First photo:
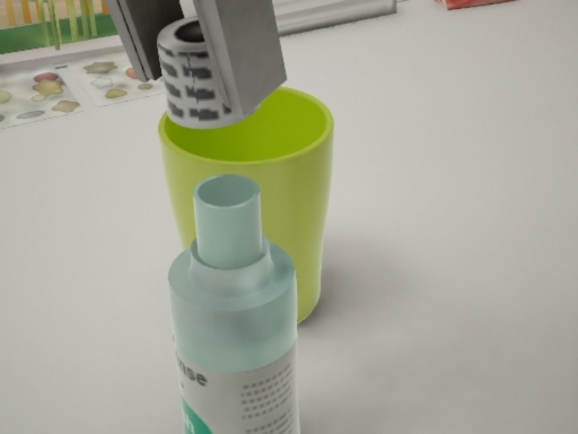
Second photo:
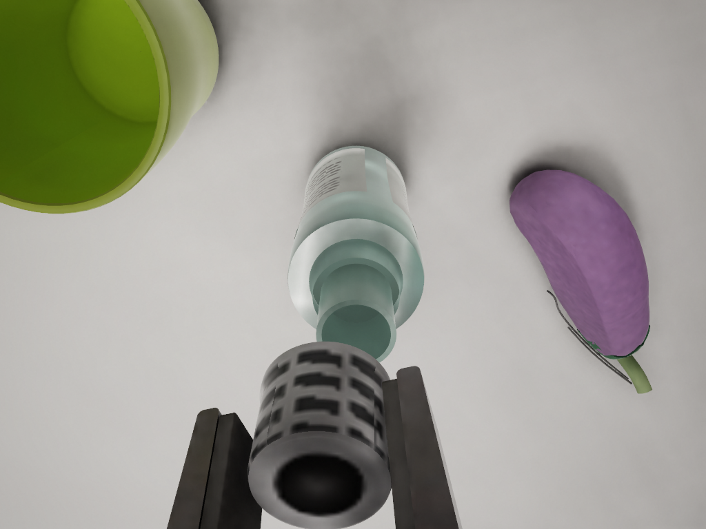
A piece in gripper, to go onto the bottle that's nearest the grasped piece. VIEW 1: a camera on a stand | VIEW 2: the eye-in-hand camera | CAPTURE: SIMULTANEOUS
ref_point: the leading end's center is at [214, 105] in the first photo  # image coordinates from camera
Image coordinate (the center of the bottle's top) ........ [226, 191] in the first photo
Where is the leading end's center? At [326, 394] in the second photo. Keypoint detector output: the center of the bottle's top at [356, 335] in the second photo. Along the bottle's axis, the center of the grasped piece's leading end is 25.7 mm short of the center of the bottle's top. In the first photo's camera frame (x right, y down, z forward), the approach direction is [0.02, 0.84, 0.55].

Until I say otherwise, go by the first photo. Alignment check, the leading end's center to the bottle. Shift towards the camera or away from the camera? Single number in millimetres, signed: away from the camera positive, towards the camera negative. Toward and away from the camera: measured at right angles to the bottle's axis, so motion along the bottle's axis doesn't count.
-6.0

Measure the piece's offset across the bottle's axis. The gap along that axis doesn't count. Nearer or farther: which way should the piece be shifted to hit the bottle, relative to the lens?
Nearer

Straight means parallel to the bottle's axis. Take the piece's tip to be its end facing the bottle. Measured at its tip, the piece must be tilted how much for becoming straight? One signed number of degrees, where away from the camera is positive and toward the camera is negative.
-1.6°

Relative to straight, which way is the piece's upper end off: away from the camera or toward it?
Its upper end is off toward the camera.

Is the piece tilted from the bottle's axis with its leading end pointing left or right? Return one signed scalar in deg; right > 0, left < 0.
4.8

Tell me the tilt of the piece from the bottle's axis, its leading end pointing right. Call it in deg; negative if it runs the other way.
4.8
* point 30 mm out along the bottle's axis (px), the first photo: [220, 100]
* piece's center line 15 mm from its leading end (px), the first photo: [206, 57]
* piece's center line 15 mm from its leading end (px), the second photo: [322, 449]
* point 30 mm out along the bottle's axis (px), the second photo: [356, 412]
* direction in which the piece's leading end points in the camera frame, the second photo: [0.02, -0.49, 0.87]
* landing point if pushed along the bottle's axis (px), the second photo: [331, 331]
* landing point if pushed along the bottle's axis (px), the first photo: [219, 181]

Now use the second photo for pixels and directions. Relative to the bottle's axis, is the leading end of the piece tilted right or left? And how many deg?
0.7° right
